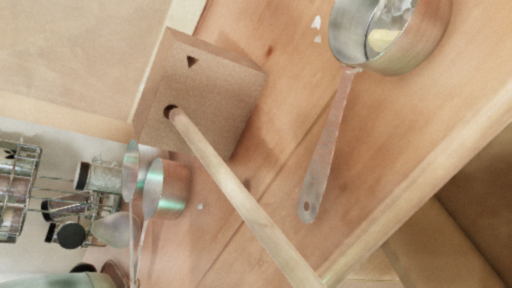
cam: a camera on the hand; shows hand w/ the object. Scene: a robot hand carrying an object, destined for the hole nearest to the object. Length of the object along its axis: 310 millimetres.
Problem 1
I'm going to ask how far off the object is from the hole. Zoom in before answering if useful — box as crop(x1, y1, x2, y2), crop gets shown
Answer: crop(110, 60, 210, 160)
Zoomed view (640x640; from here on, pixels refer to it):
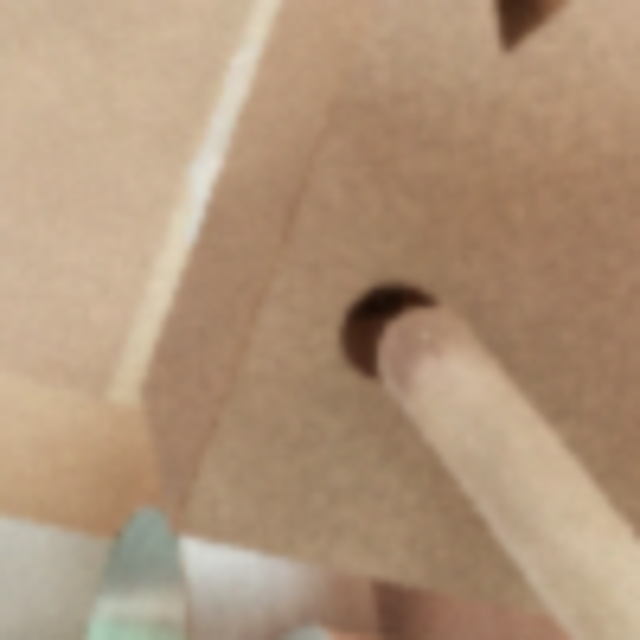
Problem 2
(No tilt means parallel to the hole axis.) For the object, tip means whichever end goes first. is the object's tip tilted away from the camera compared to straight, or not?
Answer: no
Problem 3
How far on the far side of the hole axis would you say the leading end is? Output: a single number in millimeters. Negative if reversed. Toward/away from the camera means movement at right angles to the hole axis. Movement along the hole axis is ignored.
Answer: -8.2
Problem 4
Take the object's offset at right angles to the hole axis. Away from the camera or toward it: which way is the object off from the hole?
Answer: toward
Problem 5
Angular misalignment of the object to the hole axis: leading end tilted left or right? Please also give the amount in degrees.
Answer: 8° left
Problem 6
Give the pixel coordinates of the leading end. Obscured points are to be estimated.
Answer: (414, 339)
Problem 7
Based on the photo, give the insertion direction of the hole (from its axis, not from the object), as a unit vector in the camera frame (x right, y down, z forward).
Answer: [-0.35, -0.49, 0.80]
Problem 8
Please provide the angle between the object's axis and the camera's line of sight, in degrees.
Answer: 35
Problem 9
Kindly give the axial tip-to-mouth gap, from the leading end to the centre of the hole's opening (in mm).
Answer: 19.7
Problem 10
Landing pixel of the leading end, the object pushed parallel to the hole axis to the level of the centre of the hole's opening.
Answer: (385, 272)
